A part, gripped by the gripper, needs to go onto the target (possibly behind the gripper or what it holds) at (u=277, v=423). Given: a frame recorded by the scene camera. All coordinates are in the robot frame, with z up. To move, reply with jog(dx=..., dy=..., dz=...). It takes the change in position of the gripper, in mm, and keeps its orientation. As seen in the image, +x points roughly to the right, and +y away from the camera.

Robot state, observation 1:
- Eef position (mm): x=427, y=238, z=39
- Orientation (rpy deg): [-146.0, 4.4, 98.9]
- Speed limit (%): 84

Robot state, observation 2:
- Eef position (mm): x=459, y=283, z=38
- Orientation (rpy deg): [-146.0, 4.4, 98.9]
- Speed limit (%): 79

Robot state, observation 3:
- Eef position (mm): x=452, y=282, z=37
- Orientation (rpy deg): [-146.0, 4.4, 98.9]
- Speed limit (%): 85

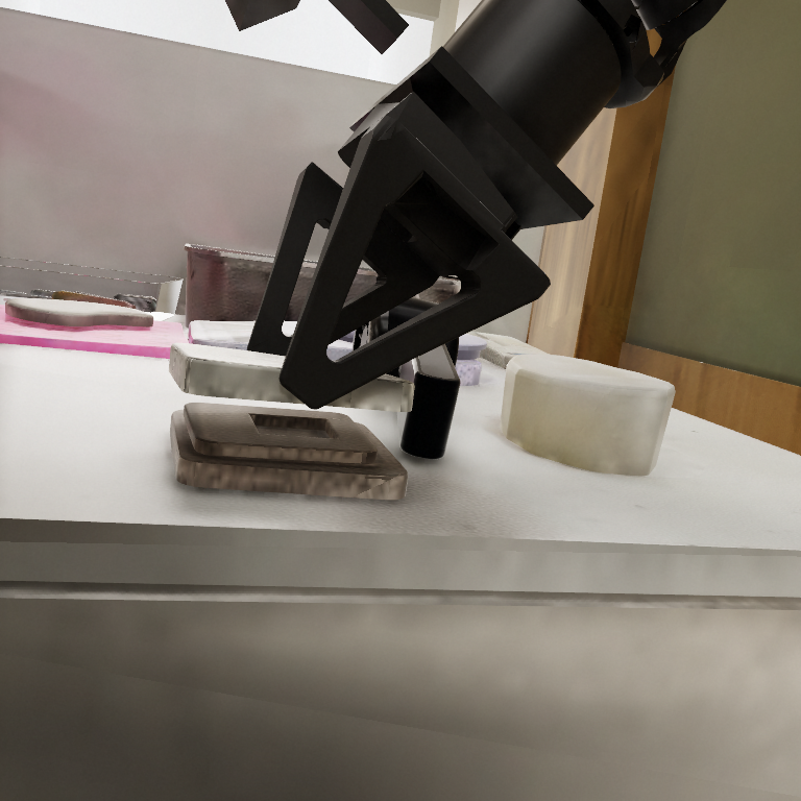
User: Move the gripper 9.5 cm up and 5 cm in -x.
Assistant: jog(dx=-50, dy=0, dz=95)
